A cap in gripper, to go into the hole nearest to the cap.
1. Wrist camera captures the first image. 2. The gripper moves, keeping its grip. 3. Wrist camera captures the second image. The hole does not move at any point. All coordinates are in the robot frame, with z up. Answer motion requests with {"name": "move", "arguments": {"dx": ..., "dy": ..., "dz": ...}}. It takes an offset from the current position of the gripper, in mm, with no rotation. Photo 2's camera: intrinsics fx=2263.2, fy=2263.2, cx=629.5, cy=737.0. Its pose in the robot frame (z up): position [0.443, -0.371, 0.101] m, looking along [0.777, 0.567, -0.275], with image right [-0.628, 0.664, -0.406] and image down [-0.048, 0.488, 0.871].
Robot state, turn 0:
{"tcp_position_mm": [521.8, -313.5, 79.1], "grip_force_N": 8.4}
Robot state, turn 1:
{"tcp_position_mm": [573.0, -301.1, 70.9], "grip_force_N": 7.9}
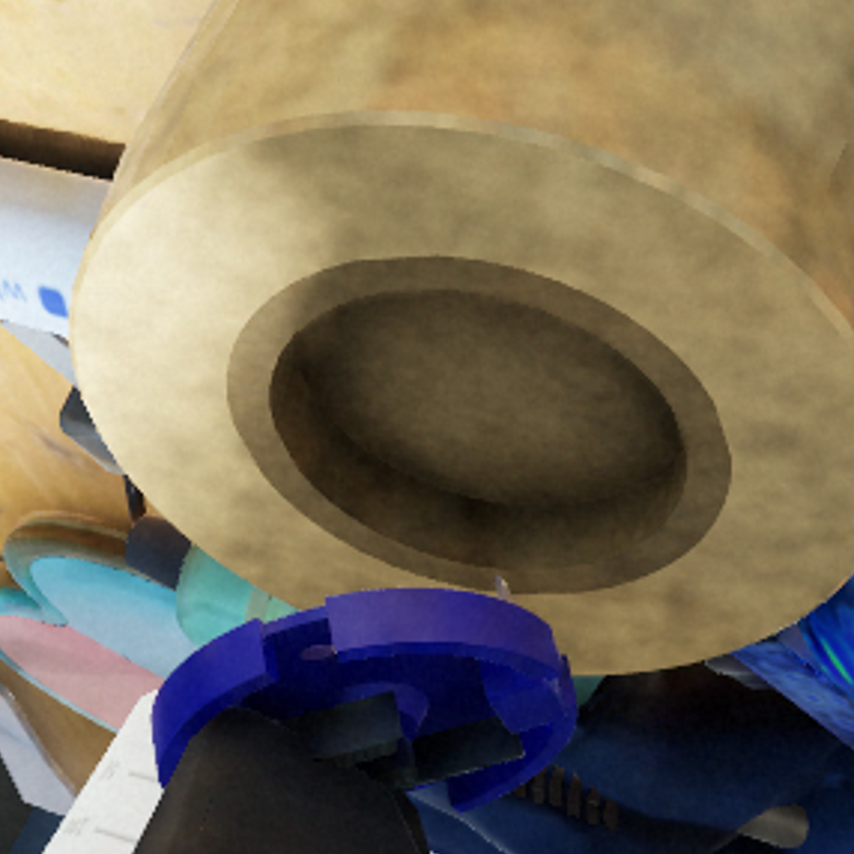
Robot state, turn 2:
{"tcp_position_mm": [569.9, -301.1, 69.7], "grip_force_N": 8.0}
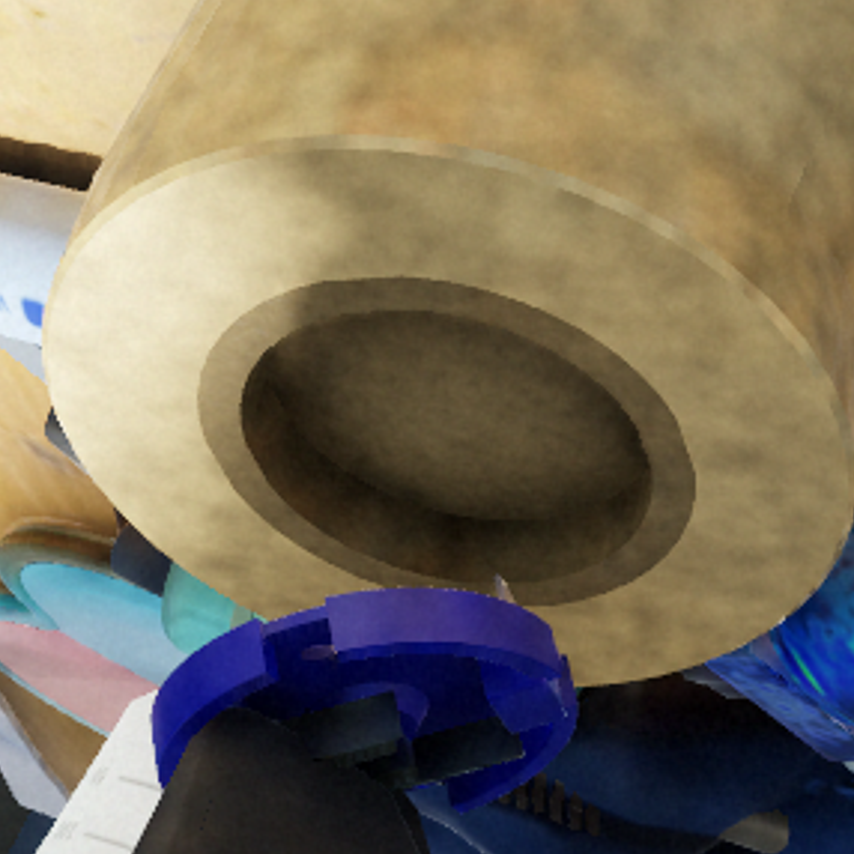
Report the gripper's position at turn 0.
[521.8, -313.5, 79.1]
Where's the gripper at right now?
[569.9, -301.1, 69.7]
